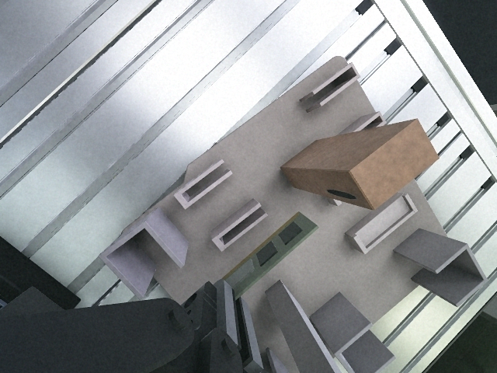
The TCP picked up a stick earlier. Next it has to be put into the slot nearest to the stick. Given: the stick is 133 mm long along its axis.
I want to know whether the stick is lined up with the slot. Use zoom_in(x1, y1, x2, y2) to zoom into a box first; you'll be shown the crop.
zoom_in(180, 143, 410, 373)
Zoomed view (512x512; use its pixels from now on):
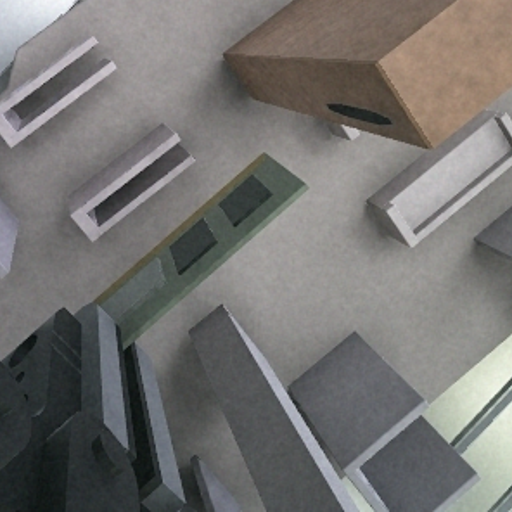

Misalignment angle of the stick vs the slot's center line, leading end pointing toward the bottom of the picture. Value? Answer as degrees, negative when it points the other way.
-3

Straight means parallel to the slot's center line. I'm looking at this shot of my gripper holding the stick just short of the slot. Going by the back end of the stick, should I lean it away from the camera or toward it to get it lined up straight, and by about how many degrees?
Toward the camera, 6°

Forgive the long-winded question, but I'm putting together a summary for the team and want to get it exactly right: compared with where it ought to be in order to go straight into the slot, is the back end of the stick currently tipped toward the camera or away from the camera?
Away

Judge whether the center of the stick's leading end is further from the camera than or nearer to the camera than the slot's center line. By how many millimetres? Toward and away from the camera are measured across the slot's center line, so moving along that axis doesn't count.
Nearer, 3.8 mm

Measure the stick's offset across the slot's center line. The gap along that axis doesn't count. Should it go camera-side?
No.

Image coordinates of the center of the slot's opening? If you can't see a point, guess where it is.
(355, 113)

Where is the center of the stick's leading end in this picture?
(284, 167)

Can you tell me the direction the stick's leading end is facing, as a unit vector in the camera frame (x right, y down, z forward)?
[0.75, -0.66, -0.01]

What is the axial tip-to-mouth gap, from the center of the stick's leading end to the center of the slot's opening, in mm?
20.4 mm

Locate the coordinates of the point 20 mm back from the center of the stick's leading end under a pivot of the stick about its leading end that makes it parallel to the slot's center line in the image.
(209, 226)

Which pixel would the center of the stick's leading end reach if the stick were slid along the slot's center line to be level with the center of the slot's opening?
(360, 109)
